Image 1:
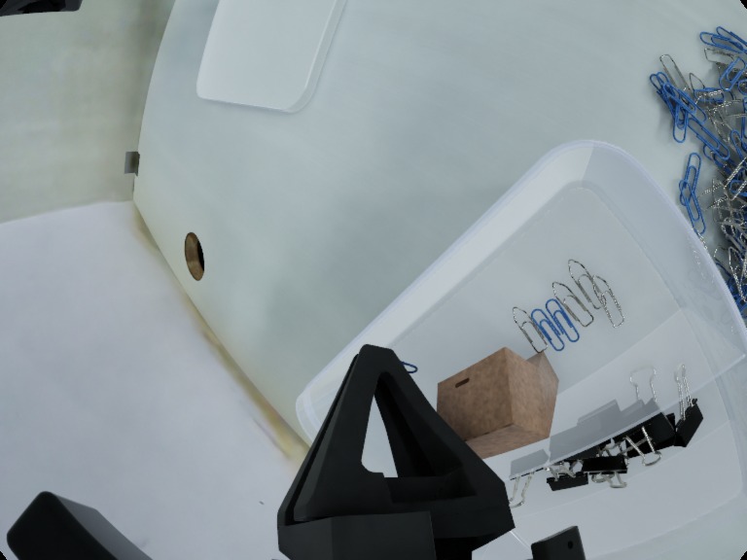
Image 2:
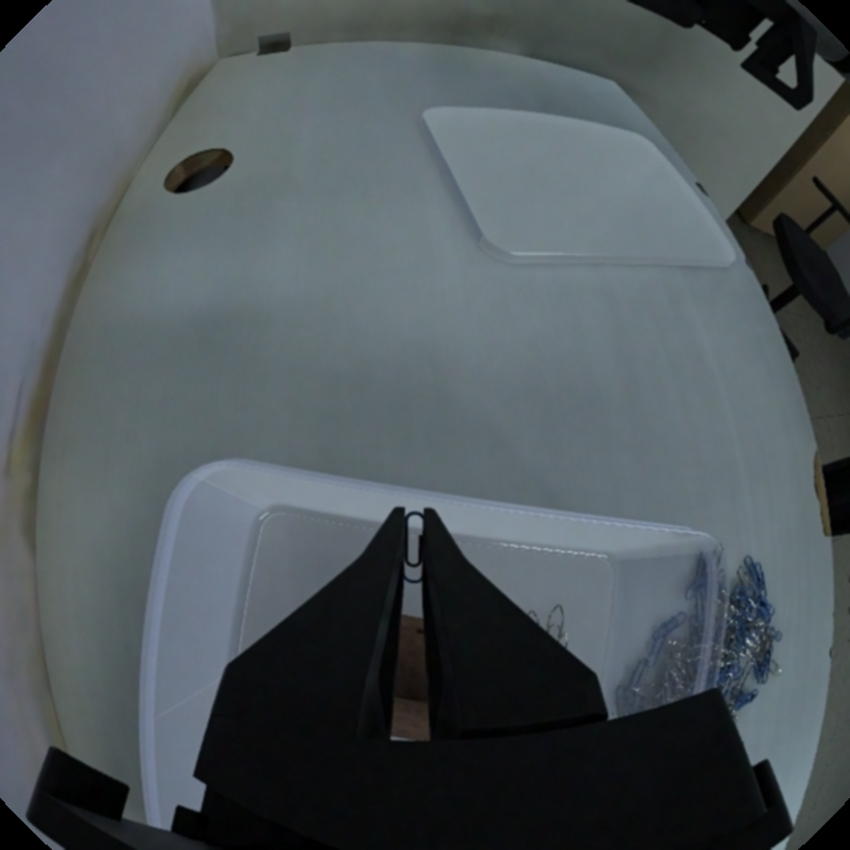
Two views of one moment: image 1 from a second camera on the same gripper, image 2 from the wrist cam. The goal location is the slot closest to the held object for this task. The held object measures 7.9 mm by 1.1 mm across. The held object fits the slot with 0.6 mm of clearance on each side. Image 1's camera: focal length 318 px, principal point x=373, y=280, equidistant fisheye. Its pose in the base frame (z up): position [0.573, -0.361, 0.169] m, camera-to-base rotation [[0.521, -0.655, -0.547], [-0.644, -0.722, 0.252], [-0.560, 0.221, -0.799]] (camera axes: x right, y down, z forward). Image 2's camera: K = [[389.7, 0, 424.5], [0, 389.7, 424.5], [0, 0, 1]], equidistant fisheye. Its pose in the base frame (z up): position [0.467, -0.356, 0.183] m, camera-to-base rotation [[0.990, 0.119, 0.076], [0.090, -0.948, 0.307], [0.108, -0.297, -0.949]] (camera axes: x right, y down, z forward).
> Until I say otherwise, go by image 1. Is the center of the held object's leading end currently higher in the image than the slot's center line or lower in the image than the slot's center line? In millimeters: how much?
lower, 4.6 mm

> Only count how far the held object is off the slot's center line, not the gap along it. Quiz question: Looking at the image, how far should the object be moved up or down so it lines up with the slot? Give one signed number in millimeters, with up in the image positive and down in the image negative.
+4.6 mm

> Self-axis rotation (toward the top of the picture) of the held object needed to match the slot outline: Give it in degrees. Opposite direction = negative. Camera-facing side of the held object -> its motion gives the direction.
3

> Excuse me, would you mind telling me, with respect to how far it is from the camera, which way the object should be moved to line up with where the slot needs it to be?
Nearer the camera

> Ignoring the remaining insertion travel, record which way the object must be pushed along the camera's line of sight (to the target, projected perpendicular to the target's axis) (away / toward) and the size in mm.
Toward, 8.9 mm
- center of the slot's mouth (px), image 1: x=462, y=382
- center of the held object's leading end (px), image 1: x=416, y=371
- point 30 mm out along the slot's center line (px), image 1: x=414, y=358
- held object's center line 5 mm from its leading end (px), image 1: x=407, y=368
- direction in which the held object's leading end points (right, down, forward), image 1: [0.90, 0.37, 0.21]
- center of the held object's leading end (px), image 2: x=412, y=582
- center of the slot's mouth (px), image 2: x=429, y=632
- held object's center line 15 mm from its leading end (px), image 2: x=413, y=547
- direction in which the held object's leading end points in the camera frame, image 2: [-0.03, 0.95, 0.32]
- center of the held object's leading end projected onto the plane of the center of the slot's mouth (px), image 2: x=402, y=623
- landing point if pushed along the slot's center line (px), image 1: x=447, y=386

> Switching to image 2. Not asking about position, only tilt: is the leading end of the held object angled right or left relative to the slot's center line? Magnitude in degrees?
right, 10°

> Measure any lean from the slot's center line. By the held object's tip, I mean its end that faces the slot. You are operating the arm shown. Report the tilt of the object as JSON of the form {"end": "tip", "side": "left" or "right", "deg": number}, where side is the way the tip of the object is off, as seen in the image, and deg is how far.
{"end": "tip", "side": "right", "deg": 10}

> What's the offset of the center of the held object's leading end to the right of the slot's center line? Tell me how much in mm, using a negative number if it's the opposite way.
-9.9

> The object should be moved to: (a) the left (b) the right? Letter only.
b
